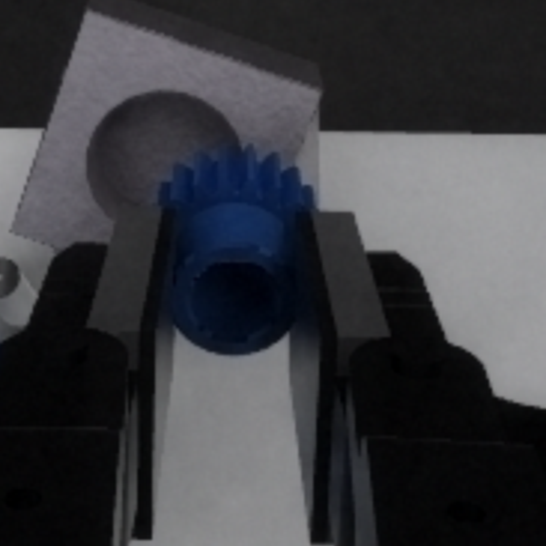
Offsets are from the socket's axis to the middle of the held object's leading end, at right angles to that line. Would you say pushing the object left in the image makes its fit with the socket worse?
No
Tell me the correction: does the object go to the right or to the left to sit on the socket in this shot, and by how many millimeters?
To the left, 10.1 millimeters
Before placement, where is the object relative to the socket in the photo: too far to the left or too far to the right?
It's too far to the right.
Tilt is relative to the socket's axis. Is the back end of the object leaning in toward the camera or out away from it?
away
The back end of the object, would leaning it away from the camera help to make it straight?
No
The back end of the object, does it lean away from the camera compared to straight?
Yes
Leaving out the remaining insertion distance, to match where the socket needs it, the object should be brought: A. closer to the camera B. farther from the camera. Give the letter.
B
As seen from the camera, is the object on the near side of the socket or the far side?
near
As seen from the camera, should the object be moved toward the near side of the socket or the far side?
far
